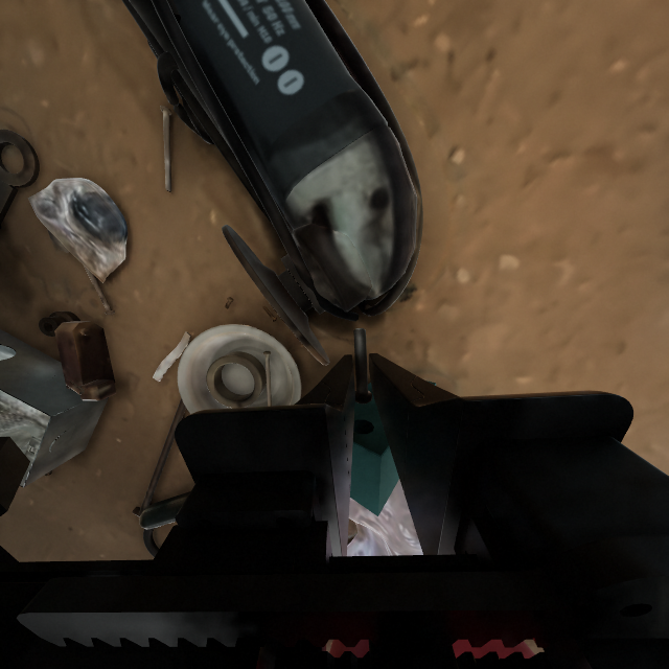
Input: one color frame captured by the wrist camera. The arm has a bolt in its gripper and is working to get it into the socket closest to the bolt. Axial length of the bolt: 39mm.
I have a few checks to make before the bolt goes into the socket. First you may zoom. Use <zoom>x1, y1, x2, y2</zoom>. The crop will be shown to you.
<zoom>310, 310, 450, 450</zoom>
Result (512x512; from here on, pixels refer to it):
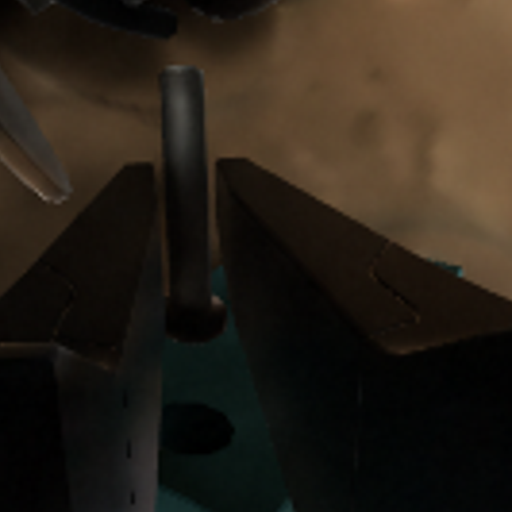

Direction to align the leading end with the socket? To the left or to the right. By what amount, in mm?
0 mm

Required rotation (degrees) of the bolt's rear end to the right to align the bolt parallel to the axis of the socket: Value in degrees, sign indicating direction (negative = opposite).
4

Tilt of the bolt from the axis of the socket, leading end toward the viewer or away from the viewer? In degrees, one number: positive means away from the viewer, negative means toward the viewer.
1
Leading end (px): (192, 334)
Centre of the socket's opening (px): (190, 427)
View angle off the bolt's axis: 61°
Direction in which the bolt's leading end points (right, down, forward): [0.06, 0.98, 0.20]
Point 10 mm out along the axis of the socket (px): (192, 365)
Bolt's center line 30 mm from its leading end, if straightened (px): (198, 132)
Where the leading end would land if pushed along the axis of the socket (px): (189, 425)
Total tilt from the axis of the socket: 4°
